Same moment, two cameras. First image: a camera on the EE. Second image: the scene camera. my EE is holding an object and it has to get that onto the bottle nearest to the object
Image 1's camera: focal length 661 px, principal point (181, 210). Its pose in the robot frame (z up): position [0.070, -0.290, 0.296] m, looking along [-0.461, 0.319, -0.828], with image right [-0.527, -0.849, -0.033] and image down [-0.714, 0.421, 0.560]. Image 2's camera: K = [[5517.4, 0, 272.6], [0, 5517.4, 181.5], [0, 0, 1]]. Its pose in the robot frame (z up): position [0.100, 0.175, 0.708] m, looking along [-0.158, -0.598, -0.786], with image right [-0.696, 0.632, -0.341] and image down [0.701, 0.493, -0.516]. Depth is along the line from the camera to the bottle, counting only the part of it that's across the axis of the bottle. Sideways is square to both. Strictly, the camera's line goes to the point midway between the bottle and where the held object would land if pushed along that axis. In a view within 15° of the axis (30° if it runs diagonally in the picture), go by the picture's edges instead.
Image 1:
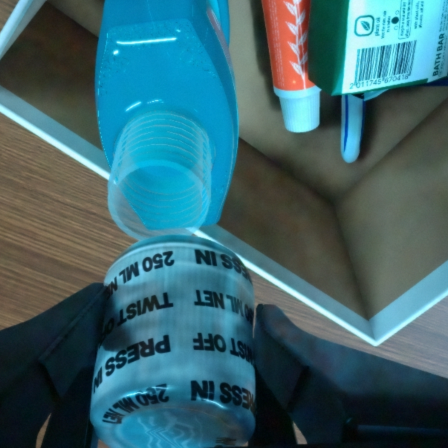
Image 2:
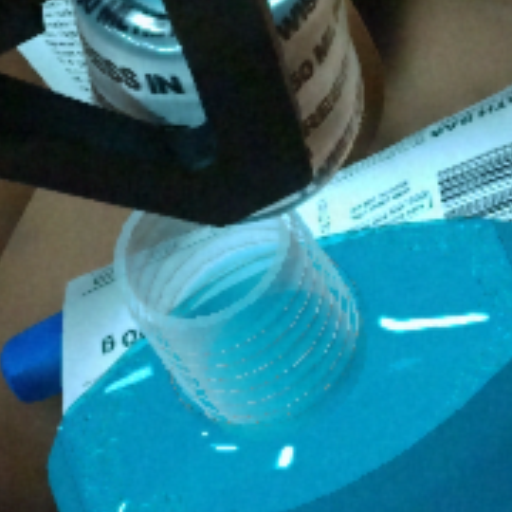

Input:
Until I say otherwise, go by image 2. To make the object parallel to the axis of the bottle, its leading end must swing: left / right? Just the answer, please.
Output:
Right
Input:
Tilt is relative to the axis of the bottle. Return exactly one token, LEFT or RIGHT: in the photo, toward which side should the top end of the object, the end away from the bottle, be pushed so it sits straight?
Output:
LEFT
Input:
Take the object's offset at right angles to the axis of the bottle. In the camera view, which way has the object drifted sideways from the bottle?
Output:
To the right
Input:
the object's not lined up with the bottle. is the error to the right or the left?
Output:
to the right
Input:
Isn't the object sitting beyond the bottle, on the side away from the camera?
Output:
Yes
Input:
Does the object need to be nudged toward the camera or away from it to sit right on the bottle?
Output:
Toward it
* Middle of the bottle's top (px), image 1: (158, 203)
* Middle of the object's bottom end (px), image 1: (178, 276)
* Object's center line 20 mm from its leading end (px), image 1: (175, 356)
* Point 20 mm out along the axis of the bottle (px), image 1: (152, 256)
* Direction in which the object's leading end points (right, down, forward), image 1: [0.03, -0.74, 0.67]
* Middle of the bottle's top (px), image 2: (201, 246)
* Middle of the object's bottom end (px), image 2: (234, 127)
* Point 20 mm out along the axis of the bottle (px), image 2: (143, 162)
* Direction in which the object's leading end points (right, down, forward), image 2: [0.12, 0.58, 0.81]
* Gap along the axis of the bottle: 13.6 mm
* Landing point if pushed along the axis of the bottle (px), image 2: (272, 184)
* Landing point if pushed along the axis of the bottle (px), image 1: (180, 240)
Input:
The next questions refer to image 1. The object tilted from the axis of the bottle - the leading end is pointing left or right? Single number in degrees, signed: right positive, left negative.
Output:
-1
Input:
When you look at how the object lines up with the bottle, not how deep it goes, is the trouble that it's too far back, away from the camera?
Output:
Yes
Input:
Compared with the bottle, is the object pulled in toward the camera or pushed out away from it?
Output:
Pushed out
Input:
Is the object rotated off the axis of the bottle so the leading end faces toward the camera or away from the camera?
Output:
Toward
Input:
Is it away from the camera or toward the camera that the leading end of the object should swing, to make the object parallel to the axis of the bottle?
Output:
Away
